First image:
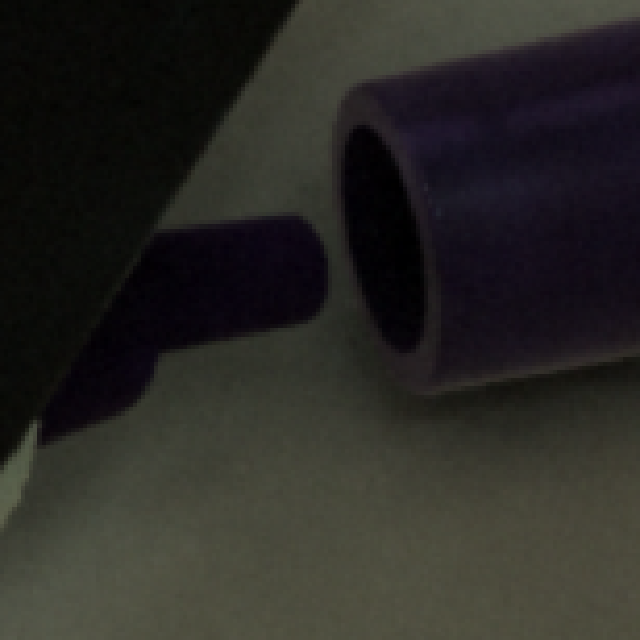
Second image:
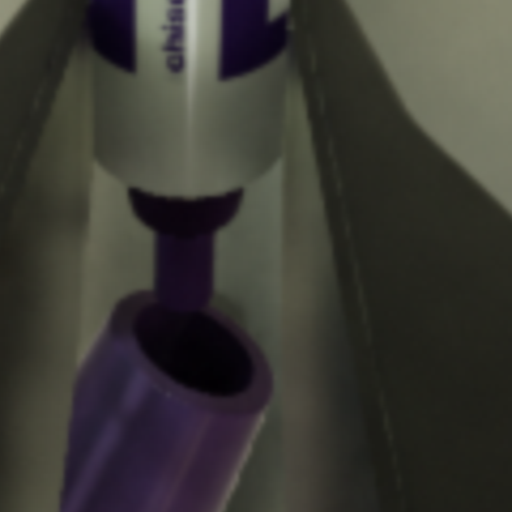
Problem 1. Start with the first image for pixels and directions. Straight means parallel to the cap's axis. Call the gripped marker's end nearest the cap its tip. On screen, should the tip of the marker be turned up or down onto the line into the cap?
up
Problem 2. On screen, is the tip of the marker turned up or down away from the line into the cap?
down
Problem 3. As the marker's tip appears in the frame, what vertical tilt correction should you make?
Tip tilted up
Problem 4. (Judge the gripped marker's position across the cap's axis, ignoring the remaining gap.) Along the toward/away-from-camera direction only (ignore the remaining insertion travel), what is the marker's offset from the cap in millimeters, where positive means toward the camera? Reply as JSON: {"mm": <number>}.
{"mm": 2.5}
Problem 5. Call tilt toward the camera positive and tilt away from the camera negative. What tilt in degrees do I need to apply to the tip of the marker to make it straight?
+26°
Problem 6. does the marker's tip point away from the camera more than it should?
yes
